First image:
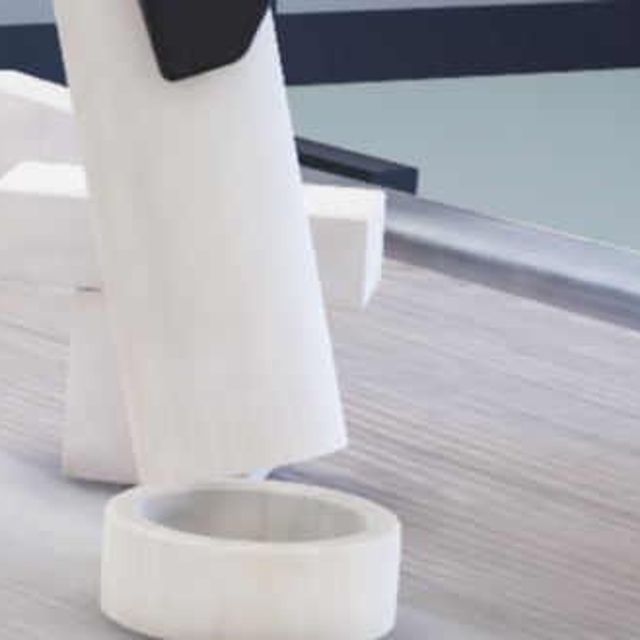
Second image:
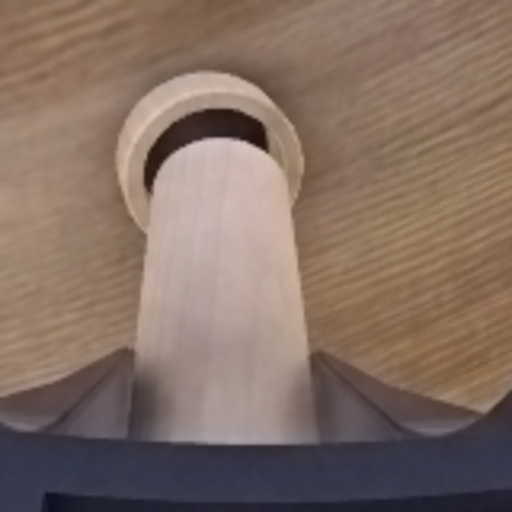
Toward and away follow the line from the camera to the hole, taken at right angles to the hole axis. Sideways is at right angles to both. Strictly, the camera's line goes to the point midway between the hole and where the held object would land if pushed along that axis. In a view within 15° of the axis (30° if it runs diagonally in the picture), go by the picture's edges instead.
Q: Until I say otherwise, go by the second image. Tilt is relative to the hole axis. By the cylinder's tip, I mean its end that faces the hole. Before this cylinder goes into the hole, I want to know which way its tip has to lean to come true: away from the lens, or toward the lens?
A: Away from the lens
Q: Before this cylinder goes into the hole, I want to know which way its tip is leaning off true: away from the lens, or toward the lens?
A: Toward the lens
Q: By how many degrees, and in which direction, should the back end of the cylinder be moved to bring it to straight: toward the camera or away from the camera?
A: 5.0°, toward the camera
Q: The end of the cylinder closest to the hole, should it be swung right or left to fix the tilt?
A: It should be swung left.
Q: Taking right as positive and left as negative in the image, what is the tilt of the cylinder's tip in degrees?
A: 15.1°
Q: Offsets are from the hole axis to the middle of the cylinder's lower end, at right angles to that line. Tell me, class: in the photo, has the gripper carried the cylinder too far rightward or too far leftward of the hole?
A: It has carried it too far leftward.
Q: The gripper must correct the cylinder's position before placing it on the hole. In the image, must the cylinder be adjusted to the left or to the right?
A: To the right
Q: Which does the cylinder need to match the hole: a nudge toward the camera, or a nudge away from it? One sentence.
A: It needs a nudge toward the camera.
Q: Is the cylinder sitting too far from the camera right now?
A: Yes
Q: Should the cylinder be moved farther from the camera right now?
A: No
